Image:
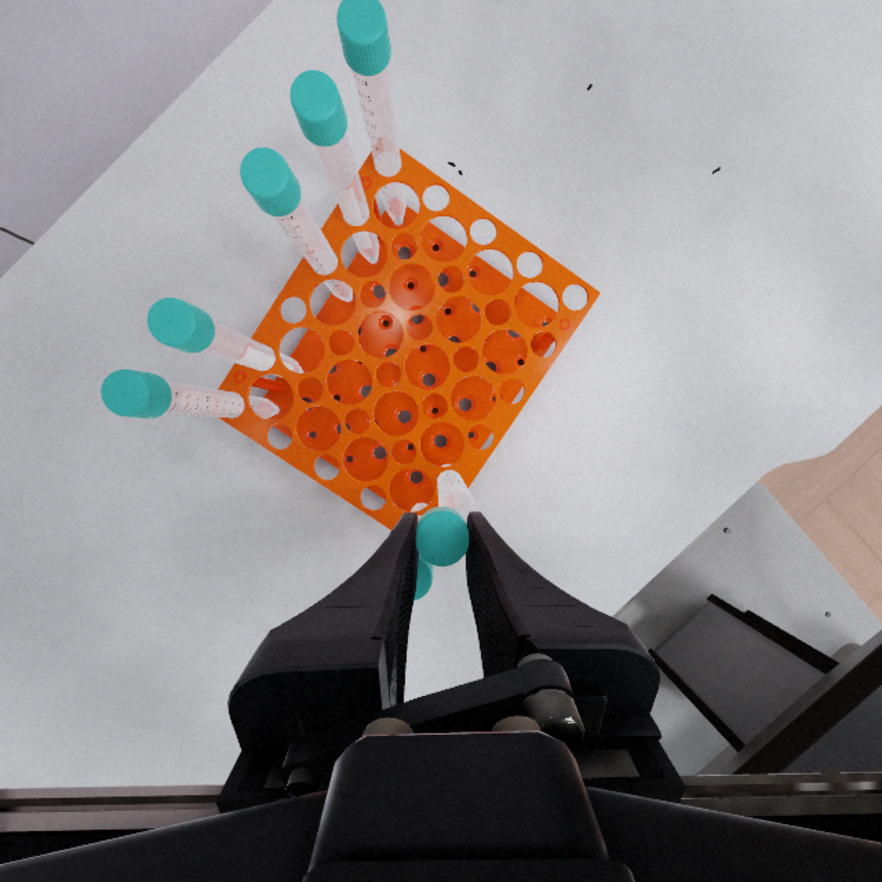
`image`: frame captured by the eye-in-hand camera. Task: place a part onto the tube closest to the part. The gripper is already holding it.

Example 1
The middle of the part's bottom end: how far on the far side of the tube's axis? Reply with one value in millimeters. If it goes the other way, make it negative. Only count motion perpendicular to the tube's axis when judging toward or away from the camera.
+5.3

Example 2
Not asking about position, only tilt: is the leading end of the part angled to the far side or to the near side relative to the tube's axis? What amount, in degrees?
far side, 9 deg
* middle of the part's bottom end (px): (441, 532)
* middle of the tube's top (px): (457, 509)
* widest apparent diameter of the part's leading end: 54 px
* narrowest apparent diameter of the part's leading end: 52 px
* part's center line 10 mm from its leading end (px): (442, 538)
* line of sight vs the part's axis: 12 deg
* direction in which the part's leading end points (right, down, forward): [-0.01, 0.11, 0.99]
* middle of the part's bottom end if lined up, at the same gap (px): (459, 516)
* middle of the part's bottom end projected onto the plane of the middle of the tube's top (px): (441, 523)
